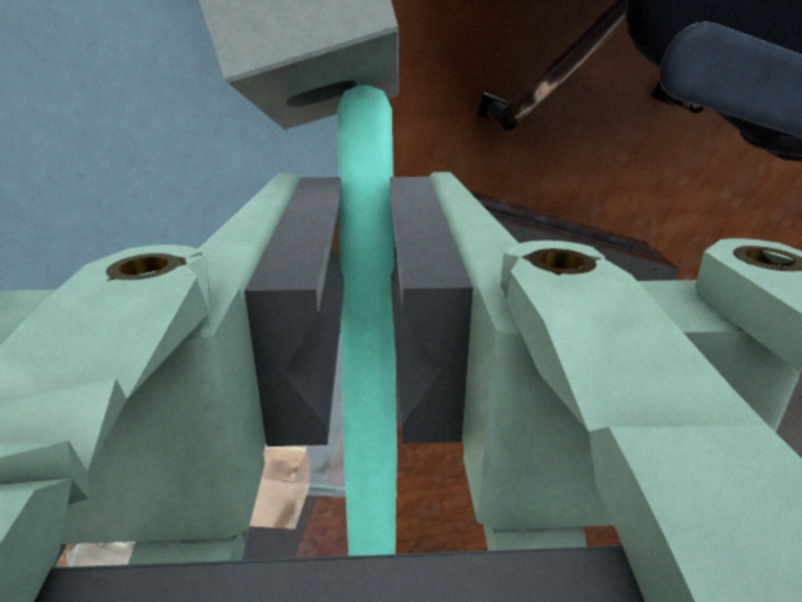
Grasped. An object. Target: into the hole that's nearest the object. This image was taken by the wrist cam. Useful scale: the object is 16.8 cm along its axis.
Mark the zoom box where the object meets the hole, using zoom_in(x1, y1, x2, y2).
zoom_in(180, 0, 460, 280)
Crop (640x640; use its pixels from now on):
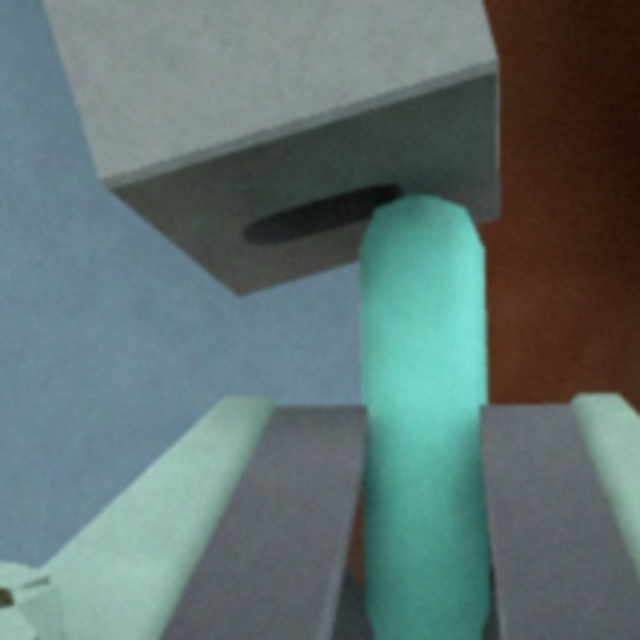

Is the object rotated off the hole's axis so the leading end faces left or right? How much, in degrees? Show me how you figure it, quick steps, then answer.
Leading end at [421, 199]
30 mm back along its center line: [426, 561]
If it were straight, that would be at [520, 547]
The difference has a component of 94.2 px left
At about 11.55 px/mm, that's 94.2 / 11.55 = 8.2 mm
Its rear end leans asin(8.2 / 30) = 16° that way, so its leading end points right
=> Right, 16 degrees
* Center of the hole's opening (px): [324, 215]
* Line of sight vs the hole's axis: 75 degrees
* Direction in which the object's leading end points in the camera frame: [0.00, -0.99, -0.14]
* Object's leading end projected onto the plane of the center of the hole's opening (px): [418, 188]
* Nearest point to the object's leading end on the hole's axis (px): [327, 226]
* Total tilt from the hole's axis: 16 degrees
